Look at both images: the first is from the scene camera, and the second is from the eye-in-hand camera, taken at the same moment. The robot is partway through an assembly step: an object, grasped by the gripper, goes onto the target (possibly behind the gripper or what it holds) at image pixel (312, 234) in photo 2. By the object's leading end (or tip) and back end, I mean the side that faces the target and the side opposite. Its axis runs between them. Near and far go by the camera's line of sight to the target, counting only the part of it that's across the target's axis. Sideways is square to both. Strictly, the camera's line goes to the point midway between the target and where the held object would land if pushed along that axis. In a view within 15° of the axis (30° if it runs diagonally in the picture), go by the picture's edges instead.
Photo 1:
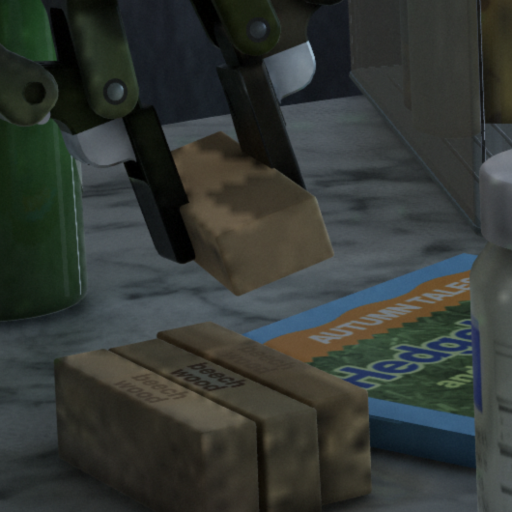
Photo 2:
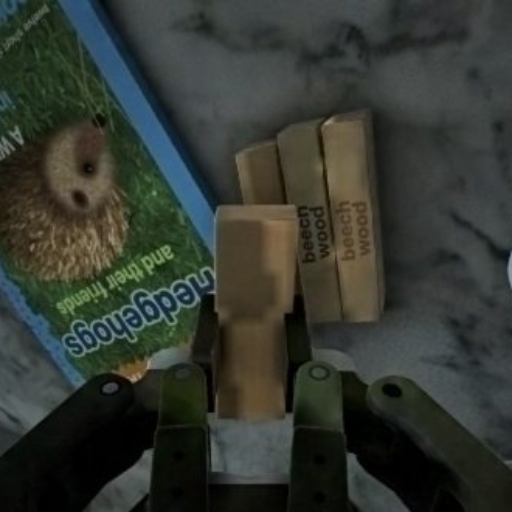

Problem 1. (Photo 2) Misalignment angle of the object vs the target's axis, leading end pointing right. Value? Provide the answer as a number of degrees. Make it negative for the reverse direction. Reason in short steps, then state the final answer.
Leading end at (253, 308)
10 mm back along its center line: (253, 322)
If it were straight, that would be at (245, 321)
The difference has a component of 7.0 px right
At about 2.97 px/mm, that's 7.0 / 2.97 = 2.4 mm
Its back end leans asin(2.4 / 10) = 14° that way, so its leading end points left
=> -14
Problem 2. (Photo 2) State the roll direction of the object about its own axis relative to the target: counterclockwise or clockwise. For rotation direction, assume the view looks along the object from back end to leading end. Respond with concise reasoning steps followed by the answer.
Across its leading end, its midline runs from (217, 307) to (288, 309)
Matched to the target, that would run from (218, 314) to (288, 301)
So it's rolled about 13° clockwise
=> Clockwise
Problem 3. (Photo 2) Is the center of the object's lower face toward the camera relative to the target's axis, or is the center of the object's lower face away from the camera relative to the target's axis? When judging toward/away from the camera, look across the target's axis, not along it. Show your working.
Photo 2: leading end at (253, 308), target at (312, 234)
Photo 1: leading end at (239, 241), target at (208, 376)
Let g be the gap along the axis, d the offset away from photo 2's camera, and s the offset to the right in photo 2
s ≈ -5.9 mm
In photo 2 it looks 32.0 mm out along the axis: 0.36 g + 0.93 d + 0.04 s = 32.0
In photo 1 it looks 31.5 mm out along the axis: 0.96 g + 0.28 d + 0.04 s = 31.5
Solving: g = 25.9 mm, d = 24.6 mm
=> Away
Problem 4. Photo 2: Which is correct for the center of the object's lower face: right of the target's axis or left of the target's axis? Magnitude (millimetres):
Left, 5.9 mm
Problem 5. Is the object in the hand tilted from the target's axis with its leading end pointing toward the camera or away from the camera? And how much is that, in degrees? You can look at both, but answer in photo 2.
Away, 6°
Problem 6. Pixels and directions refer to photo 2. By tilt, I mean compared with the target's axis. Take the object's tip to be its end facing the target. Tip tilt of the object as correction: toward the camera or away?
As correction, the tip should be tilted 6° toward the camera.
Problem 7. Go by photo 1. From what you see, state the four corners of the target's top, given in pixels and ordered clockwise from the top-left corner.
(104, 348), (159, 336), (318, 407), (261, 420)
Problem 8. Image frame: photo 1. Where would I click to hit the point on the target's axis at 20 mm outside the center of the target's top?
(203, 293)
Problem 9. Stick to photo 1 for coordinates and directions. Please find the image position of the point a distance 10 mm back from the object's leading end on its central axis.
(226, 202)
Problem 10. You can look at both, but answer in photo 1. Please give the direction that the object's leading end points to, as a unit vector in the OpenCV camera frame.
[0.29, 0.88, 0.38]
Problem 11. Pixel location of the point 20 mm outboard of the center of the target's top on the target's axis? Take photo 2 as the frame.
(302, 253)
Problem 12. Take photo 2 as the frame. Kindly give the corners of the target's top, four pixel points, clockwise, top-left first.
(274, 134), (317, 126), (345, 321), (307, 323)
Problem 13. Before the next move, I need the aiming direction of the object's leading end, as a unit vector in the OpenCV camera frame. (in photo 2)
[0.04, -0.47, 0.88]
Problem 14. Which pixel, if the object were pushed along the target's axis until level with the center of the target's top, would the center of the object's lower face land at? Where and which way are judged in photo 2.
(270, 279)
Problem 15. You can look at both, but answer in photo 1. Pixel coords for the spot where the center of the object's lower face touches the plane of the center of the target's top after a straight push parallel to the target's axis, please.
(245, 346)
